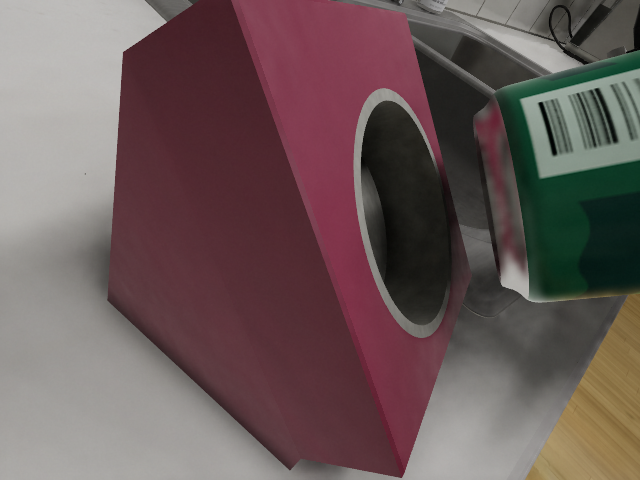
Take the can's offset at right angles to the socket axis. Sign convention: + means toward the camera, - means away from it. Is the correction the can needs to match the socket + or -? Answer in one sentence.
The correction is +.

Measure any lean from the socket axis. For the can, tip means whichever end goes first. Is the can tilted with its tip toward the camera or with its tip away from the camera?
It's tilted 12° with its tip toward the camera.

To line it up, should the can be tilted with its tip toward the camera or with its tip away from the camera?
Tilt it 12° with its tip away from the camera.
